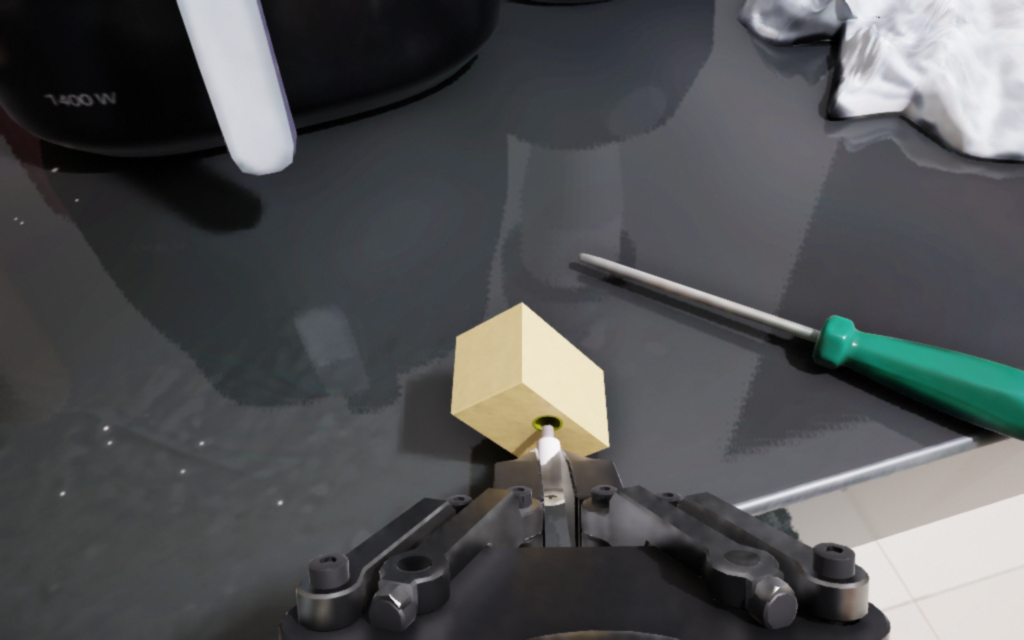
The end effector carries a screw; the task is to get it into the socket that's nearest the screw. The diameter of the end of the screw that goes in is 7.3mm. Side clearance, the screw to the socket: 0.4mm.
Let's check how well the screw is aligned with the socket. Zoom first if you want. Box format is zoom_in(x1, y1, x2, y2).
zoom_in(490, 390, 610, 510)
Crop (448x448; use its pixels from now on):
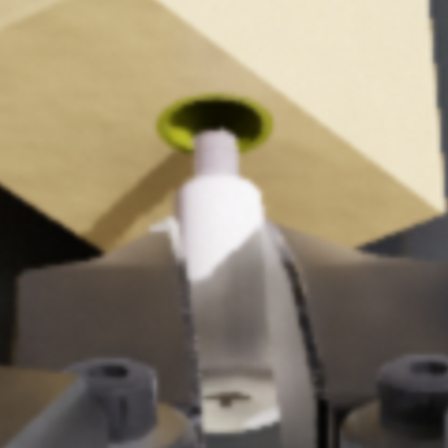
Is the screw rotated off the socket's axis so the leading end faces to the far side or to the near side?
near side
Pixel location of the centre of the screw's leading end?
(214, 137)
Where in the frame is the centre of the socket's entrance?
(214, 125)
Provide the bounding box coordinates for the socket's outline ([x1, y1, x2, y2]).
[166, 98, 263, 152]
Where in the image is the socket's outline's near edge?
(214, 98)
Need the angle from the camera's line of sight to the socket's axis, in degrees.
57.2°
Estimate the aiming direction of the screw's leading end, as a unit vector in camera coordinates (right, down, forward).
[-0.01, -0.81, 0.58]
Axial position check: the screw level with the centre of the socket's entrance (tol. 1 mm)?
yes
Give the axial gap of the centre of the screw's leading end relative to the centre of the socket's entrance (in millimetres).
0.6 mm
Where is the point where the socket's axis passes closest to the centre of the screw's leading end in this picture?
(215, 132)
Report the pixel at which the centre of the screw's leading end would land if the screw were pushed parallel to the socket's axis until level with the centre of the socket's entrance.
(214, 130)
